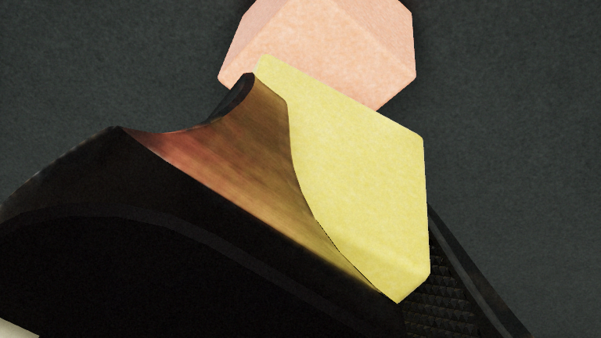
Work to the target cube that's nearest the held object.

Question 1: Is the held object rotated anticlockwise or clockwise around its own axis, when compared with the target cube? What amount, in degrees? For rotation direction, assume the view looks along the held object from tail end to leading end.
anticlockwise, 12 degrees
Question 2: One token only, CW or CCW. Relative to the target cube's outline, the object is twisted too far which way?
CCW
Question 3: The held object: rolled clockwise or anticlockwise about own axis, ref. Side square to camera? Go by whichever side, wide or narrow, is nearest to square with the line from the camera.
clockwise
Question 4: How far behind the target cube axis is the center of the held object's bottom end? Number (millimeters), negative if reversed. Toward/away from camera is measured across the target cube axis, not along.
-0.3
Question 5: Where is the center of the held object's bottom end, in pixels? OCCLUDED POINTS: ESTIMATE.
[302, 154]
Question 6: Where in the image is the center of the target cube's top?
[313, 79]
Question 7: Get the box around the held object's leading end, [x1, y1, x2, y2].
[193, 47, 425, 237]
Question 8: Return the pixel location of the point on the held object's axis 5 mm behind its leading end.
[299, 170]
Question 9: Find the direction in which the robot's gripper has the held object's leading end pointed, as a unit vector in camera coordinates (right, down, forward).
[0.12, -0.64, 0.76]
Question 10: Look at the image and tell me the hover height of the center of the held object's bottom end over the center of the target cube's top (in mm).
29.1 mm
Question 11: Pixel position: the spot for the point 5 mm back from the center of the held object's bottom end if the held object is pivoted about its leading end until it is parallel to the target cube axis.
[300, 169]
